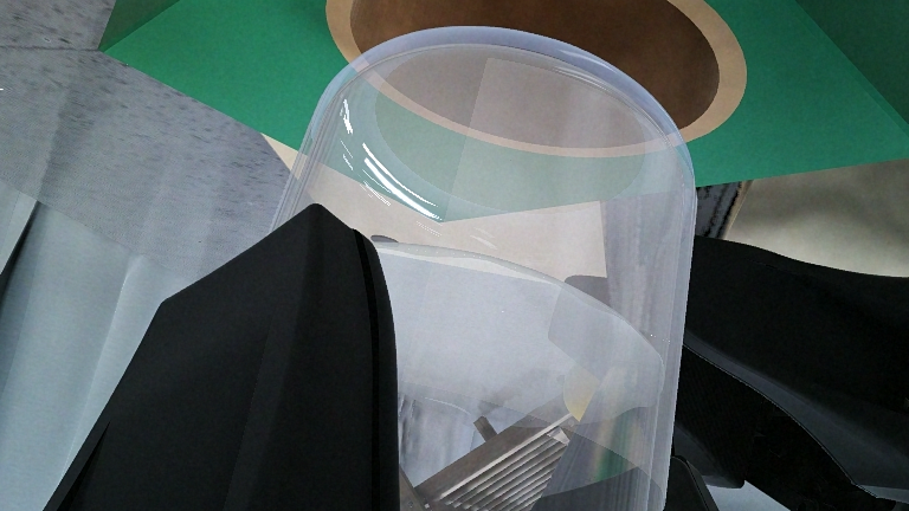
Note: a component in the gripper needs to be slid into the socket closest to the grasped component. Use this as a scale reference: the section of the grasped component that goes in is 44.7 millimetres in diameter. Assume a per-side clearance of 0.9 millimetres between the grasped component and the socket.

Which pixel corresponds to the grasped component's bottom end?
(506, 138)

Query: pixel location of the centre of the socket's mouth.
(529, 65)

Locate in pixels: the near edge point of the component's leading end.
(533, 21)

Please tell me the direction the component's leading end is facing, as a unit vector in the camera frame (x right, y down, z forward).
[0.22, -0.86, 0.46]

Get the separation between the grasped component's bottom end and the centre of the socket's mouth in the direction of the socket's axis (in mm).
12.1 mm

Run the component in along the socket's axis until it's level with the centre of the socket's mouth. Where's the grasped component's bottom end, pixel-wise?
(527, 50)

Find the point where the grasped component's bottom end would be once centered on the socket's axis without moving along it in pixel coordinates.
(509, 152)

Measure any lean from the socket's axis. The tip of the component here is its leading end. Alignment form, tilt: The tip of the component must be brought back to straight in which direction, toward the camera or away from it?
The tip must be brought back 11.4° toward the camera.

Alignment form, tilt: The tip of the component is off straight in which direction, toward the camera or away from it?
The tip is off straight by 11.4° away from the camera.

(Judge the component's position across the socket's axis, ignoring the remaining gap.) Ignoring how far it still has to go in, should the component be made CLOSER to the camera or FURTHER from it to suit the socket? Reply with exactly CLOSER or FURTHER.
FURTHER

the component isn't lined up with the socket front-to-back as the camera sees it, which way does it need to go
back, away from the camera
